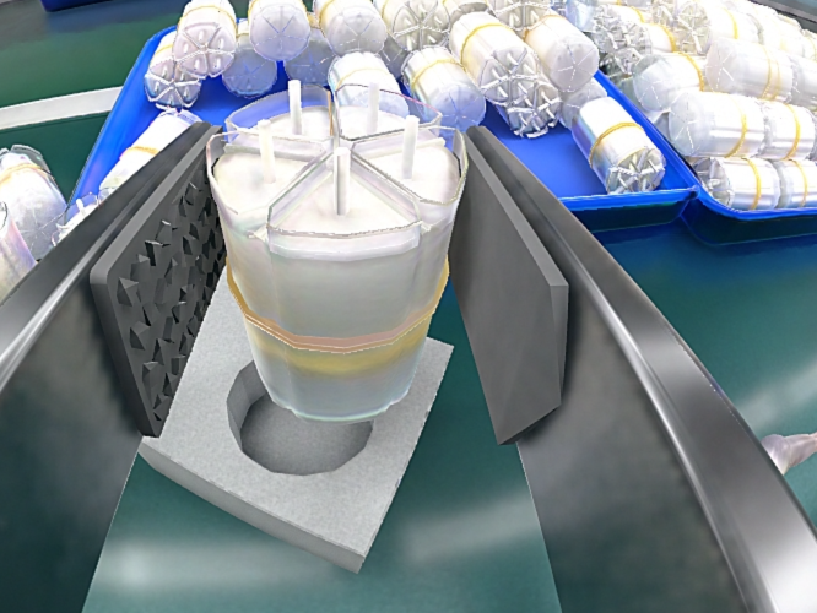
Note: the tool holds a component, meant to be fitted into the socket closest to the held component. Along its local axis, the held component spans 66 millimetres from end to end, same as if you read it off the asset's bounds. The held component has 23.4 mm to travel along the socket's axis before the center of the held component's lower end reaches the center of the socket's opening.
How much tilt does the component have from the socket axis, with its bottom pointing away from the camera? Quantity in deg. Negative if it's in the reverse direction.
-1
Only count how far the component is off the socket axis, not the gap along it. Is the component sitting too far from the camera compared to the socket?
Yes
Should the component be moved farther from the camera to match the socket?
No
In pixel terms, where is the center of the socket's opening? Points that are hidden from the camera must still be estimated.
(301, 405)
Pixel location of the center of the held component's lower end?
(337, 355)
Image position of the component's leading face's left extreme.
(256, 359)
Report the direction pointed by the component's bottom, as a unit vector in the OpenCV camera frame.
[0.00, 0.74, 0.67]
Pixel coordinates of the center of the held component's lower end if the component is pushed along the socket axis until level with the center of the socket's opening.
(336, 398)
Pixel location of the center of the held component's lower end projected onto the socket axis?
(296, 363)
